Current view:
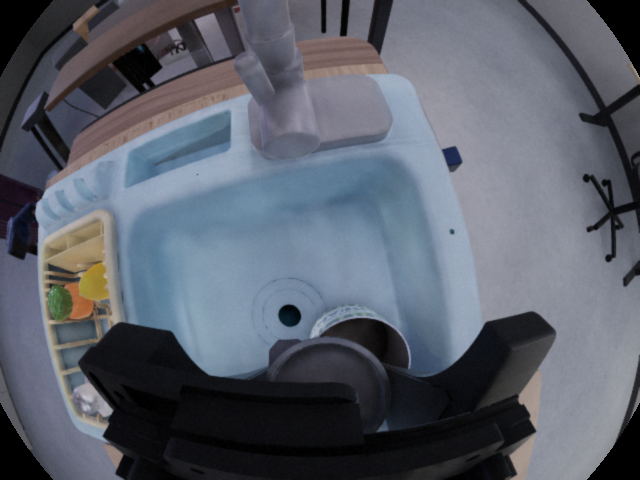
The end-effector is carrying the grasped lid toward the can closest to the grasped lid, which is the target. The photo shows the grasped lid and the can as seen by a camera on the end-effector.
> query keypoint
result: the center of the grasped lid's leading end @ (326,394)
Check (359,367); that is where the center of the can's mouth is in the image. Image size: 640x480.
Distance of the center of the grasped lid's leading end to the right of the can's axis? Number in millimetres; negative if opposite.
-20.3
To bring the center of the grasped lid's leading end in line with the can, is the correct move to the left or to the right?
Right
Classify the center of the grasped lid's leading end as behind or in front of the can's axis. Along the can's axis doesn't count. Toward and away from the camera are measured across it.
Behind
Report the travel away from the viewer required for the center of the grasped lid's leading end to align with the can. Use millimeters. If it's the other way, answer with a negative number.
-7.9
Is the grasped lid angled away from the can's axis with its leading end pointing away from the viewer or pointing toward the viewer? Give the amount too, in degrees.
13° away
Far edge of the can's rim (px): (366,409)
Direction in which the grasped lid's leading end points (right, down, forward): [0.02, 0.35, 0.94]
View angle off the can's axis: 24°
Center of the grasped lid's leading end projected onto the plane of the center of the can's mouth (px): (326,385)
